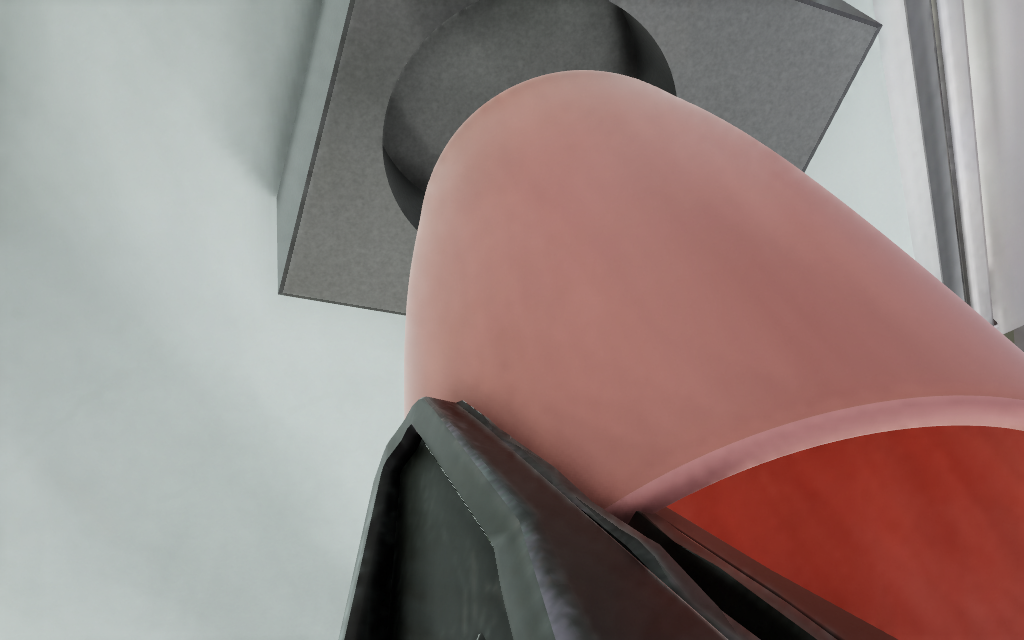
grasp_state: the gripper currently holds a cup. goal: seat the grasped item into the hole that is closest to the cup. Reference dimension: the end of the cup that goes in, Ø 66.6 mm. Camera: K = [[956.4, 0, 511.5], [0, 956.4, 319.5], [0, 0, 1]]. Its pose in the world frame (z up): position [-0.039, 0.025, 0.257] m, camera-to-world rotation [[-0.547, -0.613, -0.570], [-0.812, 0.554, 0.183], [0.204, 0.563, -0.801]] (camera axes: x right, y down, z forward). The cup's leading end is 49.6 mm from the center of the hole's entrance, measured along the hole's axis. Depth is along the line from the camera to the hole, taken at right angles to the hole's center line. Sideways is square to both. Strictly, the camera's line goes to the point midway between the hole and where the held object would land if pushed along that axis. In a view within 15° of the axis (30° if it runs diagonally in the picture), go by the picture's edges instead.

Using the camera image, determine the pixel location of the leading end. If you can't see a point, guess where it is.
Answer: (565, 203)
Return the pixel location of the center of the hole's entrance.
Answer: (533, 140)
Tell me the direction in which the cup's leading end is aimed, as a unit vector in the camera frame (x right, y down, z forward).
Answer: [-0.19, -0.57, 0.80]
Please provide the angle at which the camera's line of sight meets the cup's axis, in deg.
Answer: 32
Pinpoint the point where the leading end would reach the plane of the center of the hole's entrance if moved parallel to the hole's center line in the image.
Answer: (511, 103)
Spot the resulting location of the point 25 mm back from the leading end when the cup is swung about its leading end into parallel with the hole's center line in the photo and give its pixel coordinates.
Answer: (602, 272)
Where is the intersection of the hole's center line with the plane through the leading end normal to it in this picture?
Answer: (589, 244)
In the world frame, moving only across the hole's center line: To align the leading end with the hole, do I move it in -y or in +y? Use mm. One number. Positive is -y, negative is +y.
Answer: -1
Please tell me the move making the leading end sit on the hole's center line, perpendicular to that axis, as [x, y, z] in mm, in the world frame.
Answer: [-10.9, 1.1, 0.0]
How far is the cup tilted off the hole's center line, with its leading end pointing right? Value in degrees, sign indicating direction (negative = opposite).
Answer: 1
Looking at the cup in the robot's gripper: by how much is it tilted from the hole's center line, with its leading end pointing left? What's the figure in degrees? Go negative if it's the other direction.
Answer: -1
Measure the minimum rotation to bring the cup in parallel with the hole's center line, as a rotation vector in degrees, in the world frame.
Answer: [1, 0, 0]
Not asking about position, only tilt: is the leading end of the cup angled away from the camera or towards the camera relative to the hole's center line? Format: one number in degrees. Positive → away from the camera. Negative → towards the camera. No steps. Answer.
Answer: 0
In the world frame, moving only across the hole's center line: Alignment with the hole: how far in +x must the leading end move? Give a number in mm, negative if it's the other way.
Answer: -11
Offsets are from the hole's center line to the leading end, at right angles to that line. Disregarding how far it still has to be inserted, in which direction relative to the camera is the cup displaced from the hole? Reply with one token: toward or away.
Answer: toward
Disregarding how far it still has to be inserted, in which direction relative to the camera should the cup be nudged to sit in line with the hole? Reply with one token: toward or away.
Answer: away
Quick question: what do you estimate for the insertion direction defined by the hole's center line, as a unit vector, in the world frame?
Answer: [0.00, 0.00, -1.00]
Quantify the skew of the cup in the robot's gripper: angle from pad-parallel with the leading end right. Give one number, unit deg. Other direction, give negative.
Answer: 0
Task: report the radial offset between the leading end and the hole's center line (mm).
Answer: 11
